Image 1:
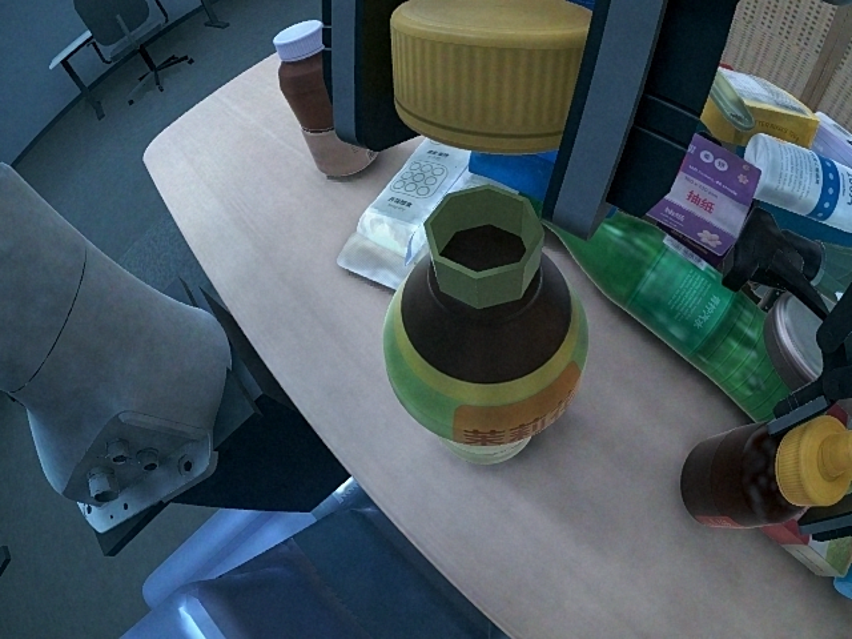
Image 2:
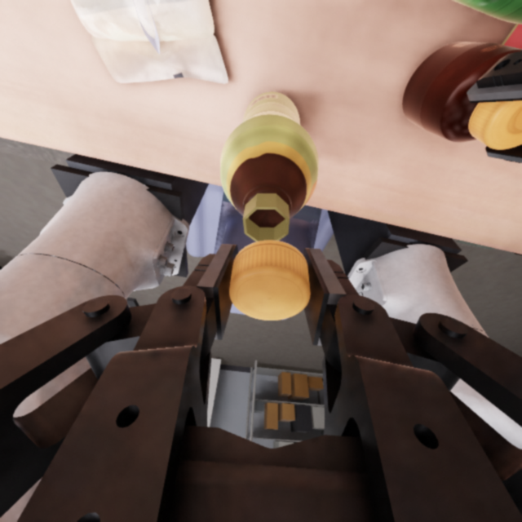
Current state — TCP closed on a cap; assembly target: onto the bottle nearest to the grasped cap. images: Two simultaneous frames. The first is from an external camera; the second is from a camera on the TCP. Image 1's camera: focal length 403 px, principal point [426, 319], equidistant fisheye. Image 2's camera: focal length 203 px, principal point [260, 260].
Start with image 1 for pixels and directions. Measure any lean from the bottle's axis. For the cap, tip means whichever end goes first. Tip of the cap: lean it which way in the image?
Right
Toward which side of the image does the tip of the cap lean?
Left
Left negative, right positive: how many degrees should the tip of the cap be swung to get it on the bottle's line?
3.9°
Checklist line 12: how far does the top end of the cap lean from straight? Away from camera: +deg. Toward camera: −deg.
6.5°
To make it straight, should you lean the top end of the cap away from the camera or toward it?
toward
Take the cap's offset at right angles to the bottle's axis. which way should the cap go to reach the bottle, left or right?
left
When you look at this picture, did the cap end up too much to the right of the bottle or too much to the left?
right
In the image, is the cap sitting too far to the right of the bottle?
Yes
